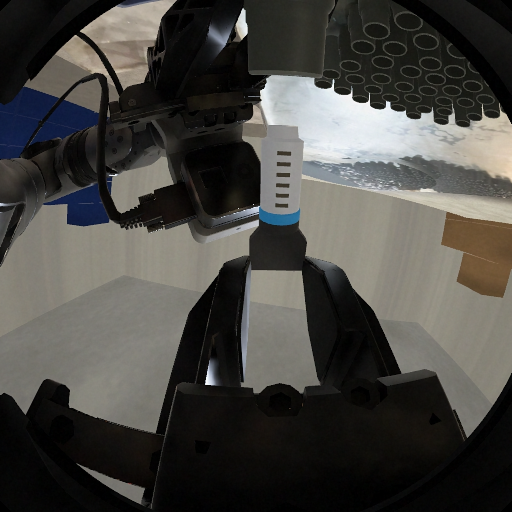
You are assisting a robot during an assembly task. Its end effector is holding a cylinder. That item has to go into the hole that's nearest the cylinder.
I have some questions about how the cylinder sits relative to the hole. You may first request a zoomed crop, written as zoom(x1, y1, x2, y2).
zoom(180, 30, 460, 310)
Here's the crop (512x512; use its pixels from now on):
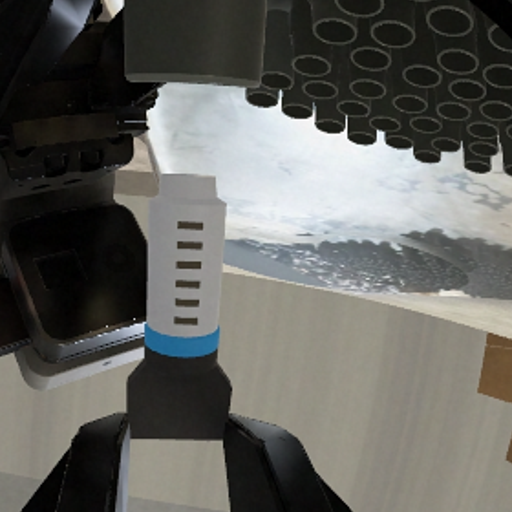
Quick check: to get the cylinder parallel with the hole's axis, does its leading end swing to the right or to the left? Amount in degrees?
0°
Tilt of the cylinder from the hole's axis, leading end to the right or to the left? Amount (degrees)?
0°
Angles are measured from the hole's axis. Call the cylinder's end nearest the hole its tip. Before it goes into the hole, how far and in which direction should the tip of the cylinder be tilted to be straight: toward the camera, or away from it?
9° toward the camera
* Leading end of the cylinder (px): (188, 175)
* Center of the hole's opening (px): (192, 82)
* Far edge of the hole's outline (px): (192, 82)
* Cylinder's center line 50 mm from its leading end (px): (177, 406)
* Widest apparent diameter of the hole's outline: 120 px
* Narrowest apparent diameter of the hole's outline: 3 px
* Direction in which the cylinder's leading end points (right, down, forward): [0.00, -0.84, -0.55]
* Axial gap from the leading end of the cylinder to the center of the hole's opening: 17.6 mm
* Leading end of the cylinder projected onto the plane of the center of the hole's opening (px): (191, 82)
